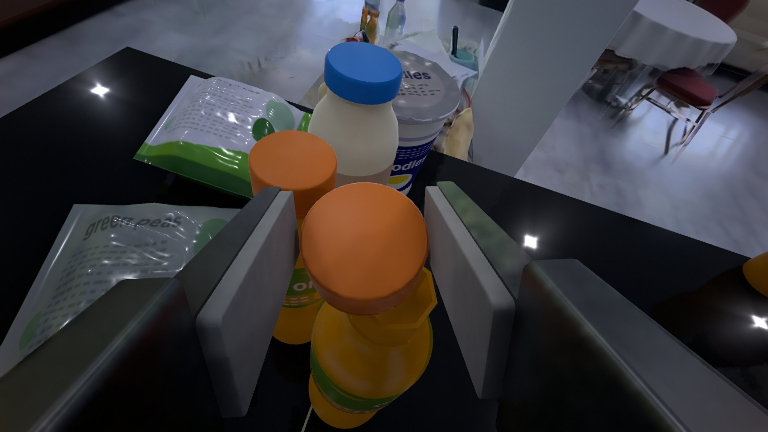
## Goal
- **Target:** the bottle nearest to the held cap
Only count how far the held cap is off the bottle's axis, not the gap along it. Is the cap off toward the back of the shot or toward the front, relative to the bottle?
Toward the back

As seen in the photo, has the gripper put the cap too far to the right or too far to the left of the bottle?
It has put it too far to the left.

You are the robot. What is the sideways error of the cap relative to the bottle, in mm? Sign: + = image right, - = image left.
-11.4 mm

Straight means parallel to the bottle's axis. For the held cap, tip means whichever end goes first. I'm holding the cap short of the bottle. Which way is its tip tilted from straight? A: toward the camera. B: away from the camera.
B

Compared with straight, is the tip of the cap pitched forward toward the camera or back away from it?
The tip is pitched back away from the camera.

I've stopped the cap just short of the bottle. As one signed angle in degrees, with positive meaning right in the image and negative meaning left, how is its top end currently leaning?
-5°

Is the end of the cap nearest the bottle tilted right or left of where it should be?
right
